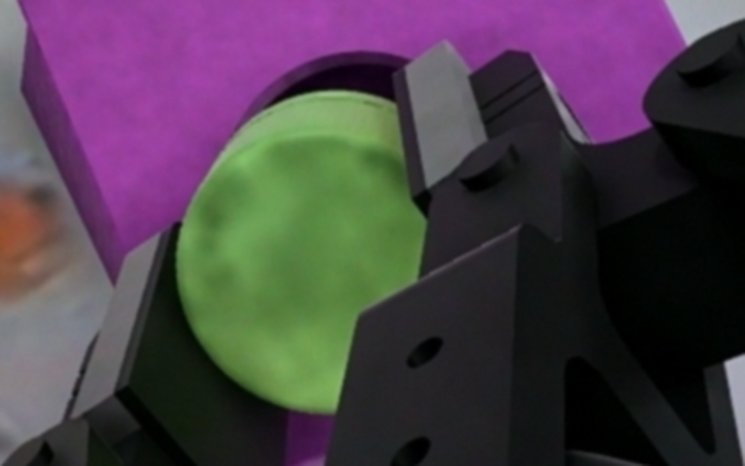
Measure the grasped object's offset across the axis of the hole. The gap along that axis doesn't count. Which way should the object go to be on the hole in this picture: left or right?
right
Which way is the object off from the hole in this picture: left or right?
left
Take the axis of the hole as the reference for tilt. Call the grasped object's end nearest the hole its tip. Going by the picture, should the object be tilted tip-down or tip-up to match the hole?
tip-down
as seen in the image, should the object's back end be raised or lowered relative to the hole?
it should be raised.
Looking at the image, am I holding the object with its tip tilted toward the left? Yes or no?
No
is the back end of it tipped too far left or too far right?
left
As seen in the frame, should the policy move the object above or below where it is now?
Above
